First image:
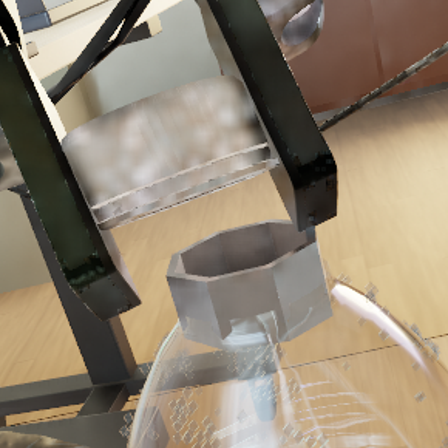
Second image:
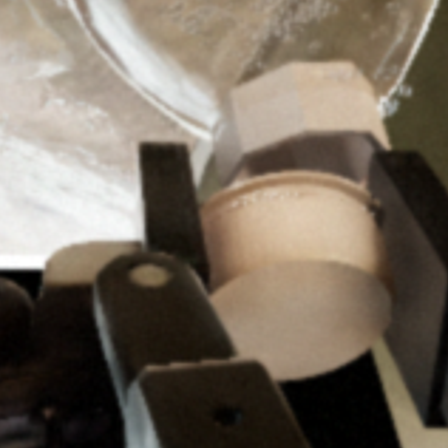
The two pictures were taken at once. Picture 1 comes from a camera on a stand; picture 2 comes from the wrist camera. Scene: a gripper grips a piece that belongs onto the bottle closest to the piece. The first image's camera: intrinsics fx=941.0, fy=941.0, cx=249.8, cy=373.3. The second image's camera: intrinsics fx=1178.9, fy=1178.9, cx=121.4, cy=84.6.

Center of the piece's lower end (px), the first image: (188, 200)
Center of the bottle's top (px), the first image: (240, 248)
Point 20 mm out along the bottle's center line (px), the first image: (206, 119)
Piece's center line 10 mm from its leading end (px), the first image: (163, 134)
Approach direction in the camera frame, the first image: [0.24, 0.87, 0.43]
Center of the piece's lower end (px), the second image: (278, 243)
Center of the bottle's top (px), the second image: (306, 171)
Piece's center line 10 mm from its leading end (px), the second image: (291, 300)
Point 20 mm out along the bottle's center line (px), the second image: (338, 301)
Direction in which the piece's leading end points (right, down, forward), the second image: [-0.08, -0.67, 0.74]
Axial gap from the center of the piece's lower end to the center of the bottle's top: 9.9 mm
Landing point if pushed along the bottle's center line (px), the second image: (264, 181)
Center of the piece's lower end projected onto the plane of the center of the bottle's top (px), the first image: (205, 262)

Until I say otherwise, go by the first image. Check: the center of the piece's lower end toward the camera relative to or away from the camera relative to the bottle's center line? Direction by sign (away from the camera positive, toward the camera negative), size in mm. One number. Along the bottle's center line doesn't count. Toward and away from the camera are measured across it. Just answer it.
-2.3

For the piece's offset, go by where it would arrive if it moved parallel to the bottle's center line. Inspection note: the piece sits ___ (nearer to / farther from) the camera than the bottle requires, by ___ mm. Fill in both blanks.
Nearer to, 2.3 mm

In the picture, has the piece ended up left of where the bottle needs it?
Yes

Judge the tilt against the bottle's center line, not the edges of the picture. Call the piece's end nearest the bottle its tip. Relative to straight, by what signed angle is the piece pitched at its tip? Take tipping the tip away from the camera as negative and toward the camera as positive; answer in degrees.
+15°

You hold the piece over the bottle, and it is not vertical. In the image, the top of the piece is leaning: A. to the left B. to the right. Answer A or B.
A

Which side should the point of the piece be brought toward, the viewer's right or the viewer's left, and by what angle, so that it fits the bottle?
The viewer's left, 5°
